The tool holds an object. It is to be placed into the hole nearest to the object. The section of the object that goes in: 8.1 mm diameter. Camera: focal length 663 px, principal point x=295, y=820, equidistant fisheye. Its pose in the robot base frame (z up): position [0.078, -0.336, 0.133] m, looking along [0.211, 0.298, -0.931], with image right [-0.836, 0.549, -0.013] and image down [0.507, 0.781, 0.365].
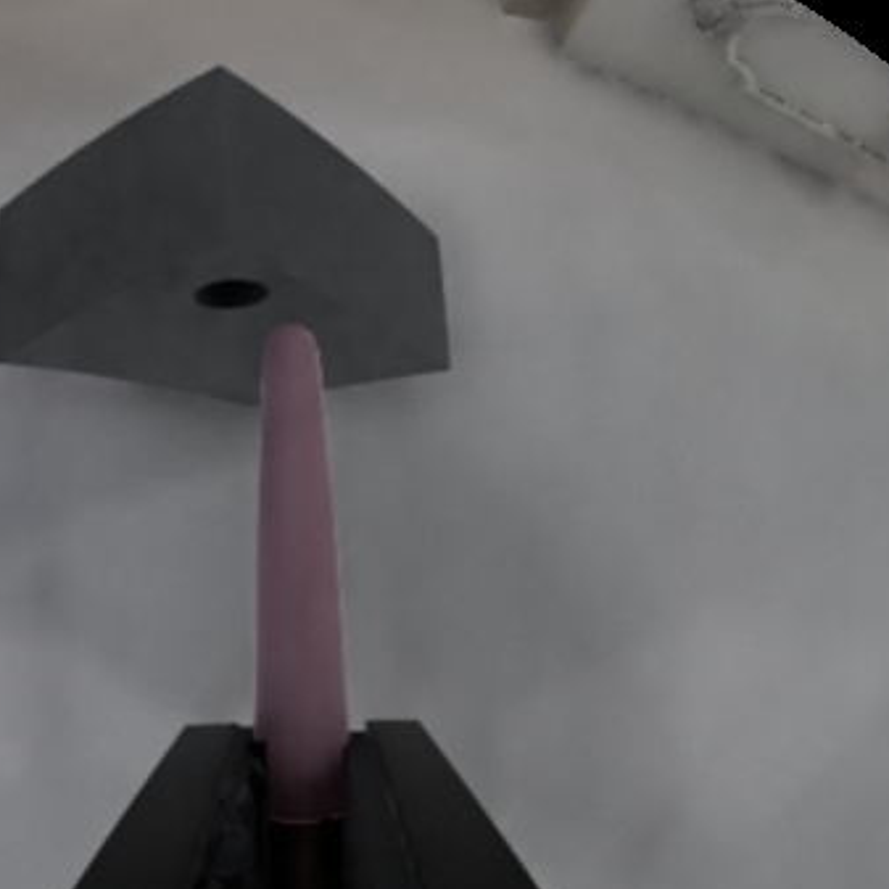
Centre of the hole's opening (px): x=231, y=294
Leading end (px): x=290, y=327
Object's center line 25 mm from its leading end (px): x=296, y=546
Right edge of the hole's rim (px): x=270, y=292
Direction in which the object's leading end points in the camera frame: [-0.03, -0.93, -0.35]
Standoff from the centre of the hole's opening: 6.6 mm
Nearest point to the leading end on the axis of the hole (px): x=233, y=343
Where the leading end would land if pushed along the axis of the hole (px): x=287, y=276
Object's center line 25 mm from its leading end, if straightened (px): x=302, y=546
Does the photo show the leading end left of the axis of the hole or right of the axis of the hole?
Right
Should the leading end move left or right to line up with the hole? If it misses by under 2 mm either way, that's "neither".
Left
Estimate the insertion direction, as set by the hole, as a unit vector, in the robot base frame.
[-0.51, -0.86, 0.00]
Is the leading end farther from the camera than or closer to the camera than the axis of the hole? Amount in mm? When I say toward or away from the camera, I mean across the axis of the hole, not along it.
4.3 mm closer
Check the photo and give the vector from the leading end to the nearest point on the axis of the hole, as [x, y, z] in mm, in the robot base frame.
[5.6, -3.3, -4.0]
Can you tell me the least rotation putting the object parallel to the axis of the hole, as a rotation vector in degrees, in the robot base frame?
[-1, 0, 1]
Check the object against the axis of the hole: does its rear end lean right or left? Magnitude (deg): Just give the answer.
1° left
